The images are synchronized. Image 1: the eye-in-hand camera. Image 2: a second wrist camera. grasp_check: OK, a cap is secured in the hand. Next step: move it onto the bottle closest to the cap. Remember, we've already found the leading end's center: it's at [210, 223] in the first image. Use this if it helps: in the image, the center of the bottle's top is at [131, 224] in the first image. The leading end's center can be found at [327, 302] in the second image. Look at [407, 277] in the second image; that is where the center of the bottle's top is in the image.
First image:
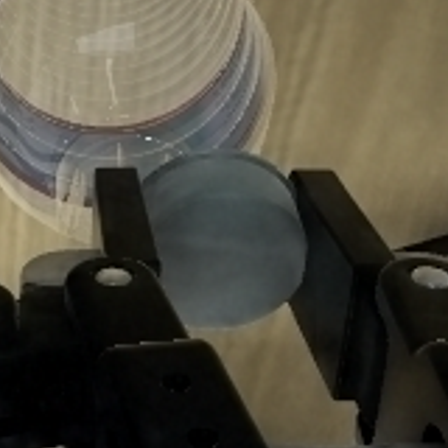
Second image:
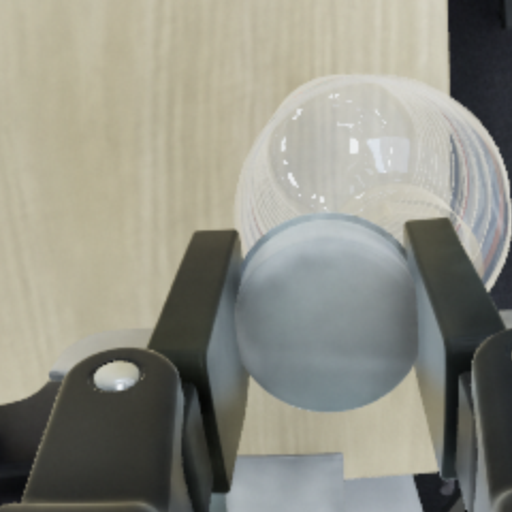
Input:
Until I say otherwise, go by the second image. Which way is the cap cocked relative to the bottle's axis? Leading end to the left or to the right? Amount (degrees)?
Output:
right, 1°
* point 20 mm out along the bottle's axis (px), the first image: [138, 299]
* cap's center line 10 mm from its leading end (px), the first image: [219, 259]
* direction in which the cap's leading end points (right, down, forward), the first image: [0.05, -0.56, 0.83]
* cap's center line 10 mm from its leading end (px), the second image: [329, 326]
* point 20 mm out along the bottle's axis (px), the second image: [430, 322]
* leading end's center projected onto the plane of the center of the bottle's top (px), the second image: [327, 297]
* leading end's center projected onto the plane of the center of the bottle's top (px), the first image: [208, 215]

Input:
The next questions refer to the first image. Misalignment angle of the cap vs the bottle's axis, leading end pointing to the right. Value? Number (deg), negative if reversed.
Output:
-1

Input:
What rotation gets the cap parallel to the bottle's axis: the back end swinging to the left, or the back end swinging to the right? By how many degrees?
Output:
left, 1°
